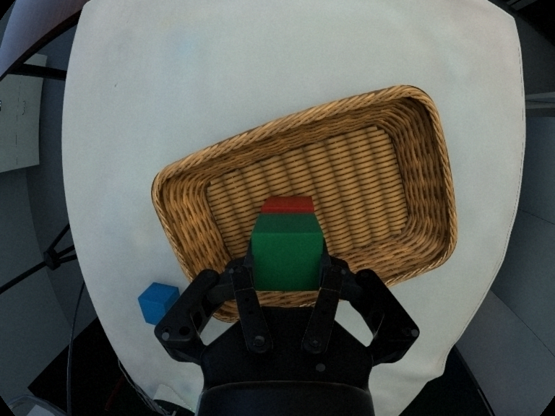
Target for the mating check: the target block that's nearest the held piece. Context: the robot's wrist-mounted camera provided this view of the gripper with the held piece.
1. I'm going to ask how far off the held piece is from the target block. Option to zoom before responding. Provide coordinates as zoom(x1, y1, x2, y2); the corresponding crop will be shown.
zoom(240, 180, 350, 290)
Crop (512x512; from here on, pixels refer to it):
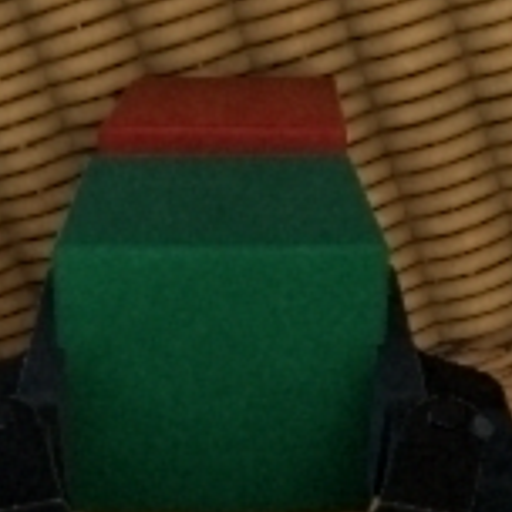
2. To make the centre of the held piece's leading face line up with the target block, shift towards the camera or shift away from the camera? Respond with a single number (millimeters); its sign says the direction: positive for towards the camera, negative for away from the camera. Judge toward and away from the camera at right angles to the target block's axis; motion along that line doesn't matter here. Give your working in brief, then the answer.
Leading end at [219, 271], target block at [223, 244]
Gap along the axis ≈ 8.4 mm
Pushed straight on, it lands at [222, 255]
Its miss has a component of 11.3 px away from the camera
Scale that way ≈ 4.55 px/mm
Offset = 11.3 / 4.55 = 2.5 mm
Answer: 2.5
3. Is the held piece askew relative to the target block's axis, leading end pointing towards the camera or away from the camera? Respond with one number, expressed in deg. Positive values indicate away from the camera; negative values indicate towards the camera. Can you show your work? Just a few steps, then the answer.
Leading end at [219, 271]
30 mm back along its center line: [220, 337]
If it were straight, that would be at [209, 337]
The difference has a component of 1.3 px towards the camera
At about 5.22 px/mm, that's 1.3 / 5.22 = 0.2 mm
Its back end leans asin(0.2 / 30) = 0° that way
Answer: 0
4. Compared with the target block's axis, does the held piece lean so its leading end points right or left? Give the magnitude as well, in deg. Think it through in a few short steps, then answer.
Leading end at [219, 271]
30 mm back along its center line: [220, 337]
If it were straight, that would be at [209, 337]
The difference has a component of 10.8 px right
At about 5.88 px/mm, that's 10.8 / 5.88 = 1.8 mm
Its back end leans asin(1.8 / 30) = 3° that way, so its leading end points left
Answer: Left, 3°
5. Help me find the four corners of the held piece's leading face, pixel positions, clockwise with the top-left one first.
[87, 153], [351, 151], [341, 378], [97, 379]
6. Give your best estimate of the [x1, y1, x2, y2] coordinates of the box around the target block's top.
[95, 125, 347, 352]
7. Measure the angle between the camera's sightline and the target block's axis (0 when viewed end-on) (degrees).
21°
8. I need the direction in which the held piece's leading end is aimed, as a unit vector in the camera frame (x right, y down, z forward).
[0.04, -0.26, 0.97]
